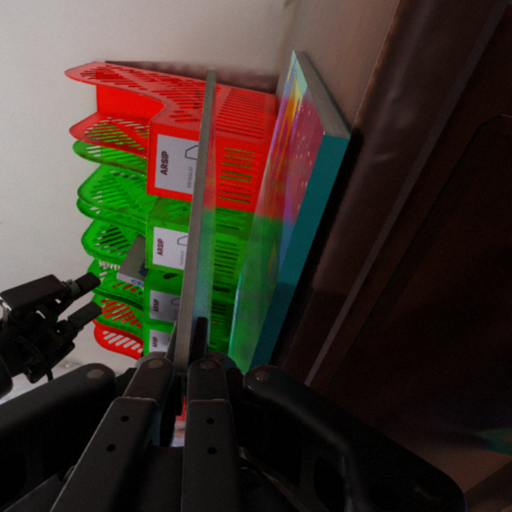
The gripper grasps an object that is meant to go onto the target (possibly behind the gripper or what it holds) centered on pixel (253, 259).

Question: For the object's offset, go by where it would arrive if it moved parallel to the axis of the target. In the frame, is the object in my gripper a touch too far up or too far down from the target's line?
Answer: down
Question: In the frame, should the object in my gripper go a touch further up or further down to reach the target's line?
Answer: up
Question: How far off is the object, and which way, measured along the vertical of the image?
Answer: 13.3 mm toward the bottom
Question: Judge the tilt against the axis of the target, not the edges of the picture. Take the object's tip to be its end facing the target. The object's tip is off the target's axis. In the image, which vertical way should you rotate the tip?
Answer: Down
